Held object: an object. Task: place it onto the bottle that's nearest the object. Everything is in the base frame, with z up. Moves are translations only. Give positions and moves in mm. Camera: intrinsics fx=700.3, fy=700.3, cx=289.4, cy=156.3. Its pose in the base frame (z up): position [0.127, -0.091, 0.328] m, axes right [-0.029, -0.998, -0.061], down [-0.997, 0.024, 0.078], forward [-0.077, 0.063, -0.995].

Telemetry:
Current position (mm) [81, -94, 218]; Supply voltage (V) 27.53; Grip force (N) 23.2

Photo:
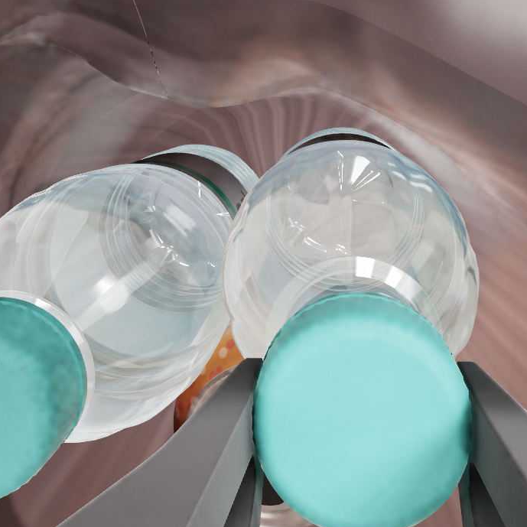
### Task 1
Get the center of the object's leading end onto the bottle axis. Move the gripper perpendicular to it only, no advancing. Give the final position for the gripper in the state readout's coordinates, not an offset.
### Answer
[83, -94, 218]
